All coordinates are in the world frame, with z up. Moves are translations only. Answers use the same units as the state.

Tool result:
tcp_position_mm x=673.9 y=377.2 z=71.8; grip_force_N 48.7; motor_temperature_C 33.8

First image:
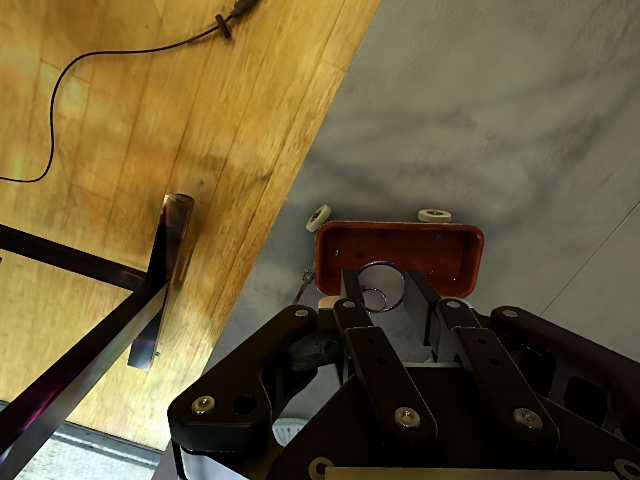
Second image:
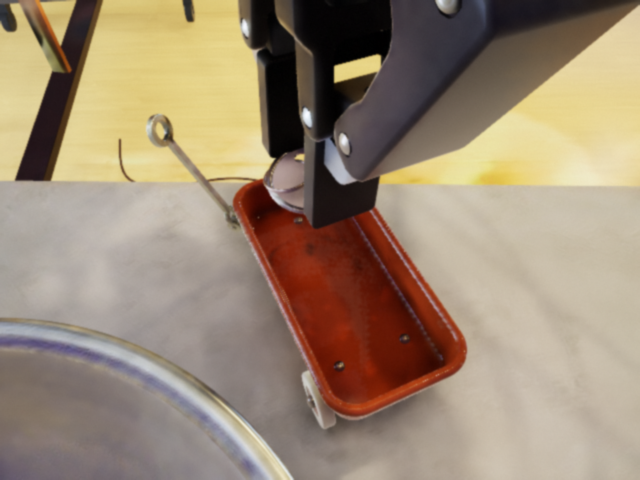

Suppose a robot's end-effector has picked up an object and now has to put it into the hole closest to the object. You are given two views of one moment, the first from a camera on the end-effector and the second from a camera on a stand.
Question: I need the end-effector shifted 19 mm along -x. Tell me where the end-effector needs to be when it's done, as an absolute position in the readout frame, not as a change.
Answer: x=654.9 y=377.2 z=71.8

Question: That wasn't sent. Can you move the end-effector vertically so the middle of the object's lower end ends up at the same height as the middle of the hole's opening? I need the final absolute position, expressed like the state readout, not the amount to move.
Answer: x=673.9 y=377.2 z=43.9
